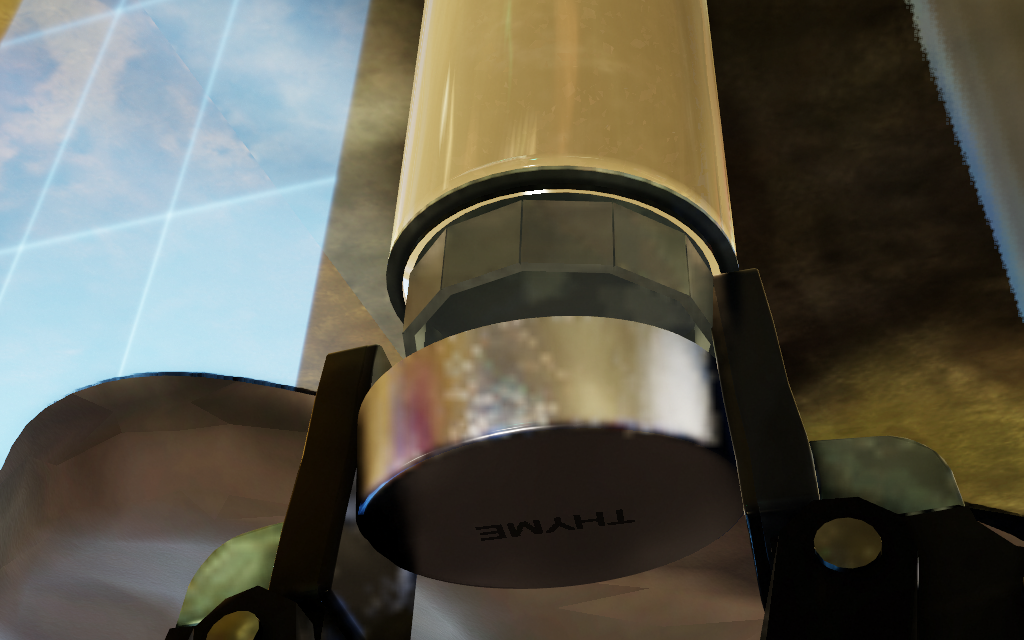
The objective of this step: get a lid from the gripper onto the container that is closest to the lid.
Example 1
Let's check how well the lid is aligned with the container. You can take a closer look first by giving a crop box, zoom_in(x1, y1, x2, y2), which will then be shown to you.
zoom_in(310, 40, 910, 640)
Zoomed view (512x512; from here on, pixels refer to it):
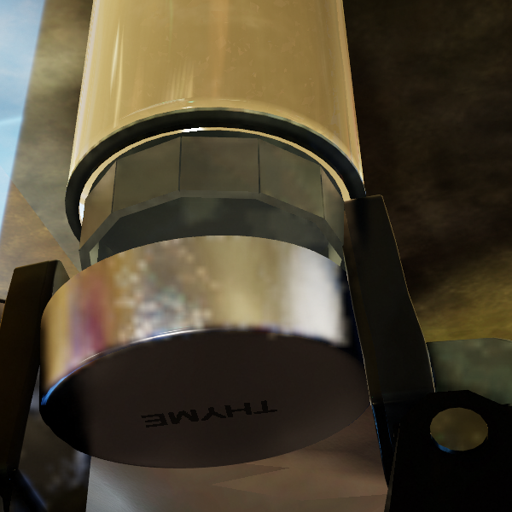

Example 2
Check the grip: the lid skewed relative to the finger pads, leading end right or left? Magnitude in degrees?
0°

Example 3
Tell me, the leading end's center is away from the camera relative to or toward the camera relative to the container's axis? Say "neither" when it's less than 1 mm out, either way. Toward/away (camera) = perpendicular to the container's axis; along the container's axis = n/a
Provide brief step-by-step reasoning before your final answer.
Leading end at (201, 325), container at (213, 274)
Gap along the axis ≈ 6.2 mm
Pushed straight on, it lands at (201, 287)
Its miss has a component of 12.6 px away from the camera
Scale that way ≈ 3.96 px/mm
Offset = 12.6 / 3.96 = 3.2 mm
Final answer: away

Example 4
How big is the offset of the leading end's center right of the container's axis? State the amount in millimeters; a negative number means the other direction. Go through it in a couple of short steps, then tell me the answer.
Leading end at (201, 325), container at (213, 274)
Gap along the axis ≈ 6.2 mm
Pushed straight on, it lands at (201, 287)
Its miss has a component of 11.6 px left
Scale that way ≈ 7.19 px/mm
Offset = 11.6 / 7.19 = 1.6 mm
Final answer: -1.6

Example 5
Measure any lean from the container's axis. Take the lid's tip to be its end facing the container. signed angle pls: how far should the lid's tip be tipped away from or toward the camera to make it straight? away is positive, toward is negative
+2°
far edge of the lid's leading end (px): (200, 391)
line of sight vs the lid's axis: 61°
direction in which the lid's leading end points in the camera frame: [-0.07, -0.82, 0.56]
